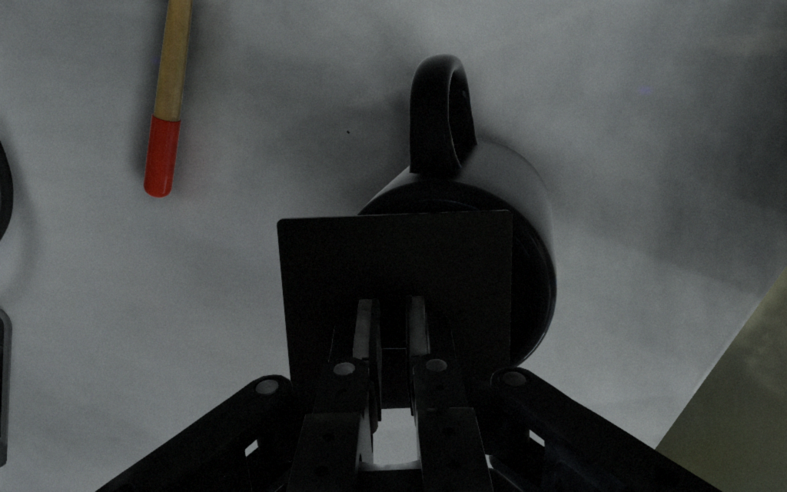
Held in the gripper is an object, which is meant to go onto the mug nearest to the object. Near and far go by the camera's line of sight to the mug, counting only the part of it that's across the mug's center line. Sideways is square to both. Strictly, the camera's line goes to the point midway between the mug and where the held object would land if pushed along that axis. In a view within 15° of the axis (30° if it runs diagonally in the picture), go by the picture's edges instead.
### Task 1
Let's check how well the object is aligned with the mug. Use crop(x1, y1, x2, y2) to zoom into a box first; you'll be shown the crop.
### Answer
crop(220, 12, 700, 492)
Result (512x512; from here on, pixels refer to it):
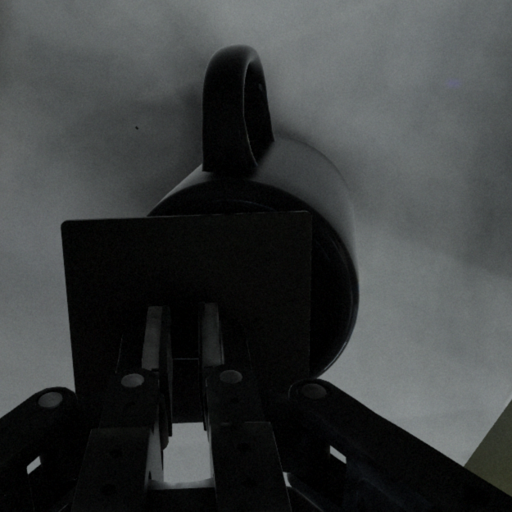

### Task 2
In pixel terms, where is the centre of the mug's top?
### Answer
(233, 299)

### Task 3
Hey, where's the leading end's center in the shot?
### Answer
(190, 330)

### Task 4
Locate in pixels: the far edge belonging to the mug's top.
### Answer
(191, 386)

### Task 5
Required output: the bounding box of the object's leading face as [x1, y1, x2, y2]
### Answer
[61, 210, 310, 440]

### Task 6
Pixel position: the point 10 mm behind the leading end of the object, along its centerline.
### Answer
(190, 343)

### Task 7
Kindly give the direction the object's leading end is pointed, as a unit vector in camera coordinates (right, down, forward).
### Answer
[-0.02, -0.25, 0.97]

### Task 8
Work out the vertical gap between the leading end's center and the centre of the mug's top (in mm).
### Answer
16 mm

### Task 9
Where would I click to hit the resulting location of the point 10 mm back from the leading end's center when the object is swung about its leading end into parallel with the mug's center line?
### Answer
(182, 345)

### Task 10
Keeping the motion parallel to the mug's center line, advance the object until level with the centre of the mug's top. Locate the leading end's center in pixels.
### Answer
(201, 309)

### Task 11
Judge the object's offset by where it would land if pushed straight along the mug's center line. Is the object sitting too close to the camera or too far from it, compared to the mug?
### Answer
Too far

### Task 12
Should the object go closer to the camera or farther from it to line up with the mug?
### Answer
Closer

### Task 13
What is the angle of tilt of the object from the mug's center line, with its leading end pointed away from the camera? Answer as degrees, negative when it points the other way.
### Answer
+12

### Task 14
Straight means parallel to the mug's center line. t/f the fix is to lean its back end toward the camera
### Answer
false

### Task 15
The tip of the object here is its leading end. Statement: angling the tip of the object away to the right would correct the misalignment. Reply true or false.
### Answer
true
